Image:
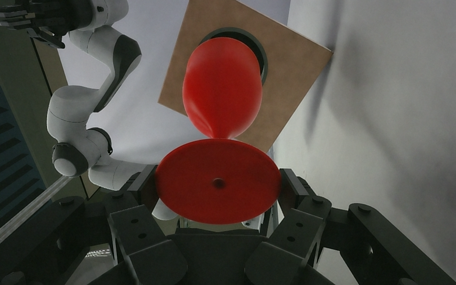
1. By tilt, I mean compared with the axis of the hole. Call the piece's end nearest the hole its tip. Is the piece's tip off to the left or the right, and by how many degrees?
The left, 7°
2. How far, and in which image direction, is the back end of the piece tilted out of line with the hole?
7° to the right
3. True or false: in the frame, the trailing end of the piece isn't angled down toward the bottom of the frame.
False
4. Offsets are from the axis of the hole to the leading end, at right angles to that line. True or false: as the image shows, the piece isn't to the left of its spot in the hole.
False
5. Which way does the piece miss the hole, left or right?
left
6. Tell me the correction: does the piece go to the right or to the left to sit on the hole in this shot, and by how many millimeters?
To the right, 4 millimeters
